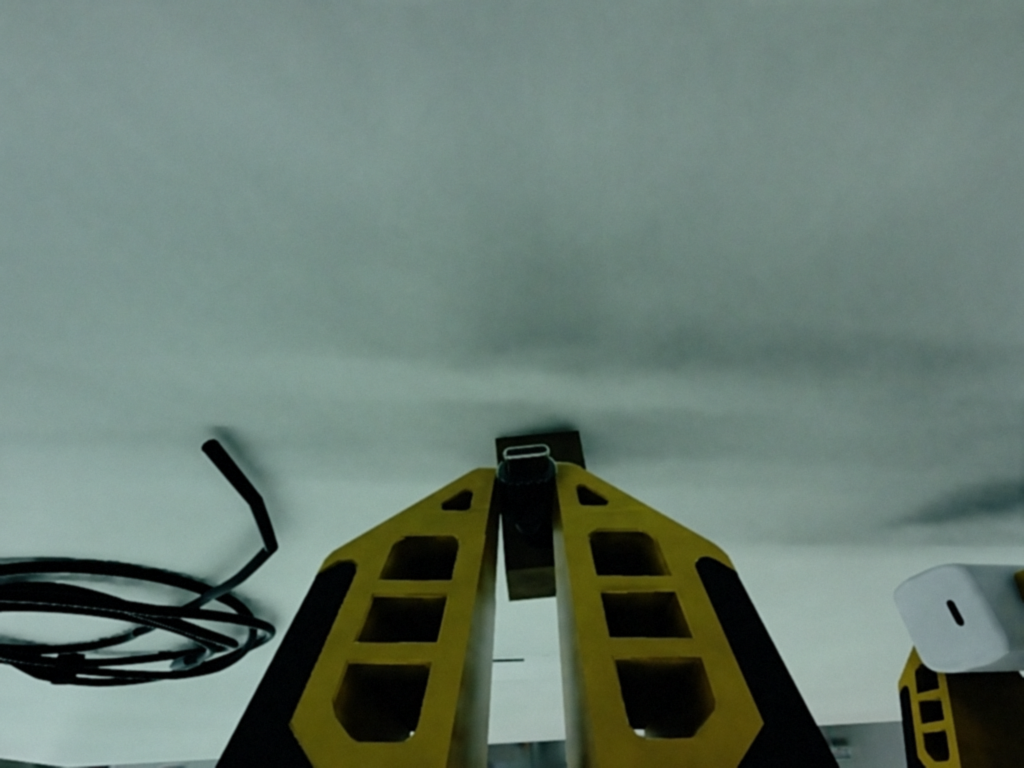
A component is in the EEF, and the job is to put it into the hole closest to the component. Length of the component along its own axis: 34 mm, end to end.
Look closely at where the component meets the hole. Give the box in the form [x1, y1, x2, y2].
[400, 380, 630, 610]
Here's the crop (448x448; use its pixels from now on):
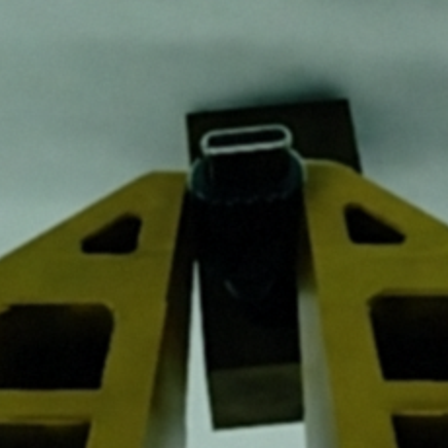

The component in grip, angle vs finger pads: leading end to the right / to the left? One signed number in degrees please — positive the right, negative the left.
0

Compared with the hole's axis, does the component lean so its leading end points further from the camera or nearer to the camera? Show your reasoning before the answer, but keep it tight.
If it were straight, the component would be seen about 24° from end-on
It's seen about 22° from end-on
Its tail end leans 24 - 22 = 2° nearer to the camera, so its leading end points further from the camera
So: Further

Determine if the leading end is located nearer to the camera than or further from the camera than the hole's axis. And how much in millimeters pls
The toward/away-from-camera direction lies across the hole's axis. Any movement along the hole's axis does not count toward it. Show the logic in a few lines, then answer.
Leading end at [249, 283], hole at [293, 297]
Gap along the axis ≈ 12.5 mm
Pushed straight in, it lands at [250, 324]
Its miss has a component of 28.3 px nearer to the camera
Scale that way ≈ 7.47 px/mm
Offset = 28.3 / 7.47 = 3.8 mm
So: Nearer, 3.8 mm

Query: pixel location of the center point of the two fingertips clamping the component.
[248, 199]

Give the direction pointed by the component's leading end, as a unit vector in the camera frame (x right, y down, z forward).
[0.03, 0.60, 0.80]

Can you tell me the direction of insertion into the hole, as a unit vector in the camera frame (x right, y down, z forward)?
[0.04, 0.62, 0.78]

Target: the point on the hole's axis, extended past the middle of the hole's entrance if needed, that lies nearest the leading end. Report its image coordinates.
[296, 254]

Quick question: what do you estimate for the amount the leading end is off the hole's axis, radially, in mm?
6.6 mm
